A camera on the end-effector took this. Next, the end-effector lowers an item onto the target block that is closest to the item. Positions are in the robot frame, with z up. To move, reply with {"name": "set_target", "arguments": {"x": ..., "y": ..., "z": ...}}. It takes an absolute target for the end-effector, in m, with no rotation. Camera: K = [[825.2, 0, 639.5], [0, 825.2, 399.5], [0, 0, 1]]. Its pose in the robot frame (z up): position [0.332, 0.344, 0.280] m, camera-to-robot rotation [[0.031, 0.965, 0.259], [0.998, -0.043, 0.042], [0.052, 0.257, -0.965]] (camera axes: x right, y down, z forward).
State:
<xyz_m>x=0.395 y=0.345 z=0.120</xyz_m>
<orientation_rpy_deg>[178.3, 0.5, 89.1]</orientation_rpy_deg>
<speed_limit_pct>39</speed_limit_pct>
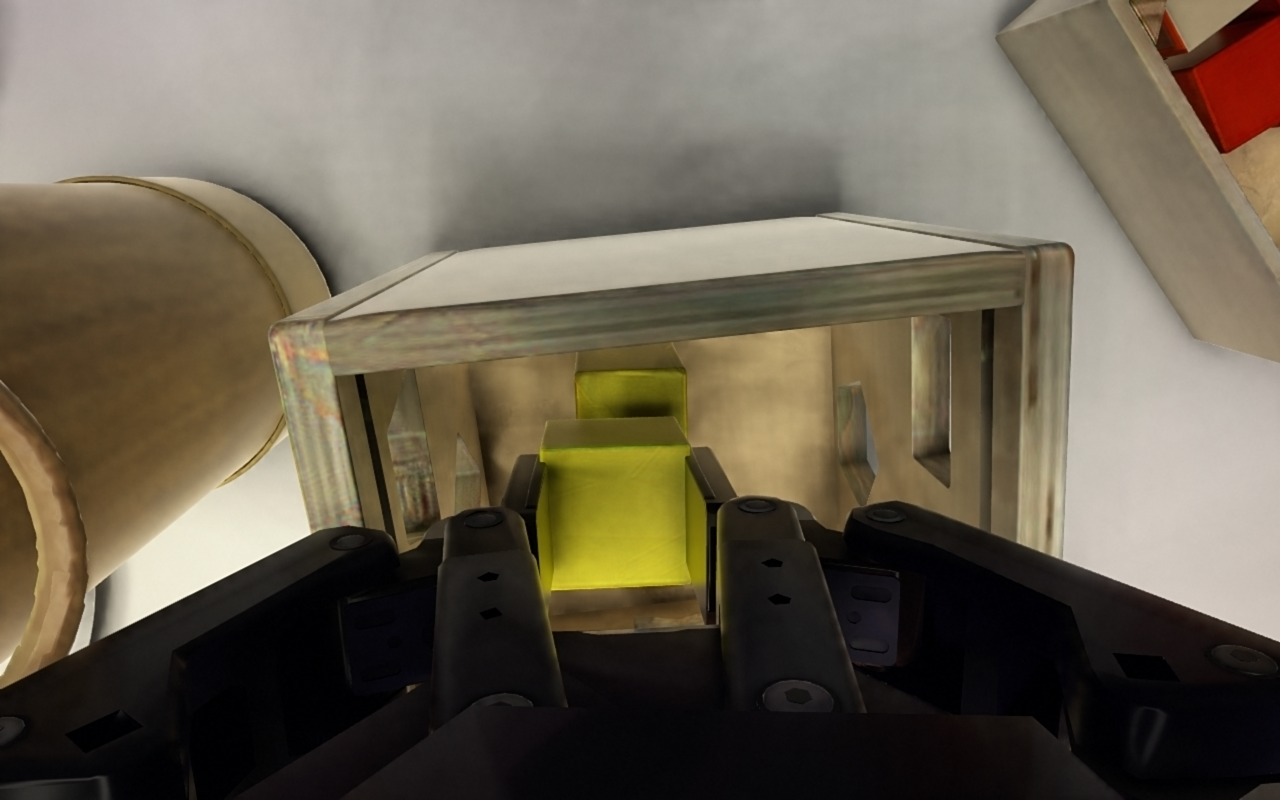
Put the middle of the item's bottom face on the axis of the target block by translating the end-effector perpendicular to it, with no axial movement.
{"name": "set_target", "arguments": {"x": 0.390, "y": 0.351, "z": 0.120}}

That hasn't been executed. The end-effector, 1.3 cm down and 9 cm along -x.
{"name": "set_target", "arguments": {"x": 0.305, "y": 0.345, "z": 0.107}}
